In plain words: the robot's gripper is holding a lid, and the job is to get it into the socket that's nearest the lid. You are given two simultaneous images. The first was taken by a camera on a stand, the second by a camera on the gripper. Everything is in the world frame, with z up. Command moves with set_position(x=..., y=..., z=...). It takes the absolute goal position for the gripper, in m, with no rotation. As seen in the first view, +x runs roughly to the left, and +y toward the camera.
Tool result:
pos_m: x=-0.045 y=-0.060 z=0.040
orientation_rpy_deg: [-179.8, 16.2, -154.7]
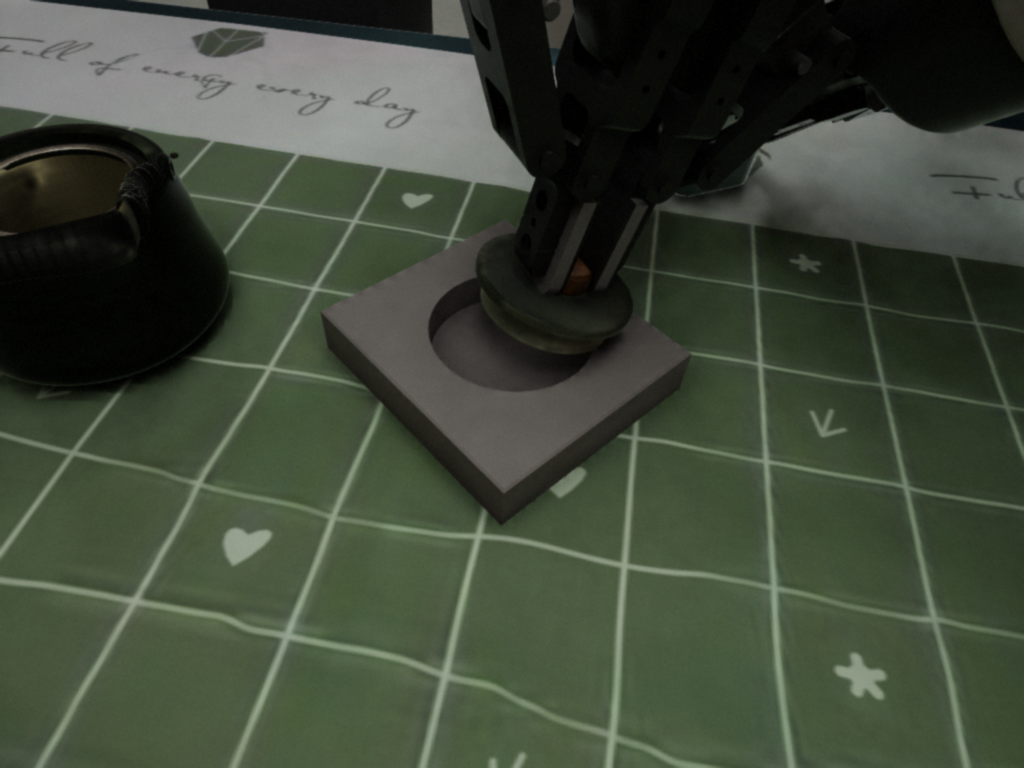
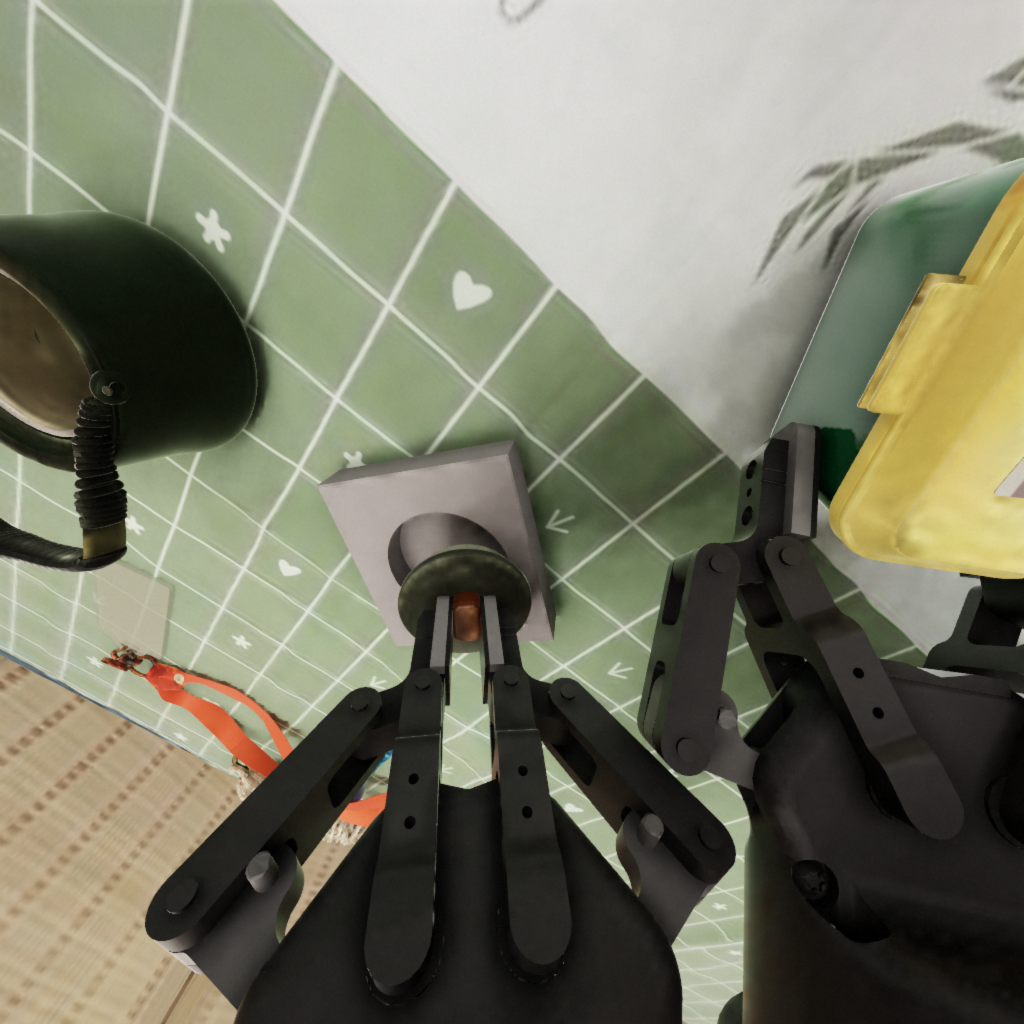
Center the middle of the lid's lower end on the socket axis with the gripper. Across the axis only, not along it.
set_position(x=-0.034, y=-0.058, z=0.040)
